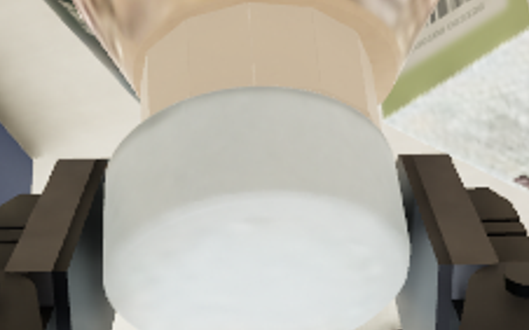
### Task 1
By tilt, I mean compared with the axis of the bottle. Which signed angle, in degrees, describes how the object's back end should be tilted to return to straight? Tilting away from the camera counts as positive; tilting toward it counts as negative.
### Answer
+5°
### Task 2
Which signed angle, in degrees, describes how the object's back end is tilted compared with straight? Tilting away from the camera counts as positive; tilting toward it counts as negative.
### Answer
-5°
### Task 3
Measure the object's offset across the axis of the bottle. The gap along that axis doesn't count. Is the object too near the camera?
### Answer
Yes
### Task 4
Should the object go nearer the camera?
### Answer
No
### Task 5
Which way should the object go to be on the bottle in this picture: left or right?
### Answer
right
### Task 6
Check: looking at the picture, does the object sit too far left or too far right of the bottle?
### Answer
Too far left
